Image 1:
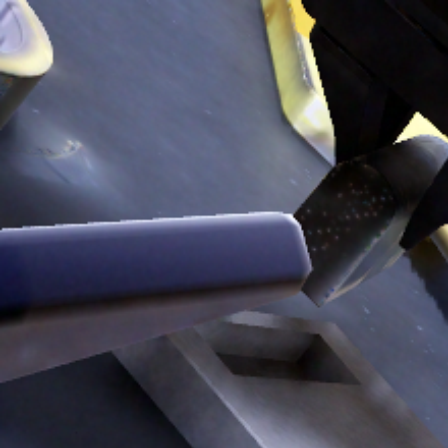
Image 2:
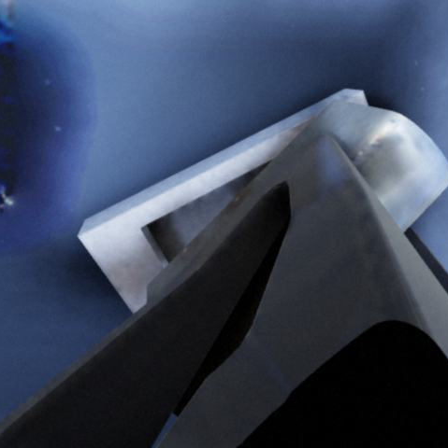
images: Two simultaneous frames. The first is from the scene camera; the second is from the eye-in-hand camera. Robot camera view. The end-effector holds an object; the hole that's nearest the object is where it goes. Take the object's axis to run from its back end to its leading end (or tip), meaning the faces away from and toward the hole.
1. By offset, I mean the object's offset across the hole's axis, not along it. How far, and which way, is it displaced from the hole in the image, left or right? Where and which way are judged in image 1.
5 mm left
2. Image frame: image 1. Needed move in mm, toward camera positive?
3 mm
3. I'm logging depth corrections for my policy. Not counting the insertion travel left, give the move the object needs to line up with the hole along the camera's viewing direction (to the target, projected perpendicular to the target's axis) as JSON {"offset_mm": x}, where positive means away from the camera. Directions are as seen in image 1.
{"offset_mm": -3}
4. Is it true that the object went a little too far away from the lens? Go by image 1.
Yes
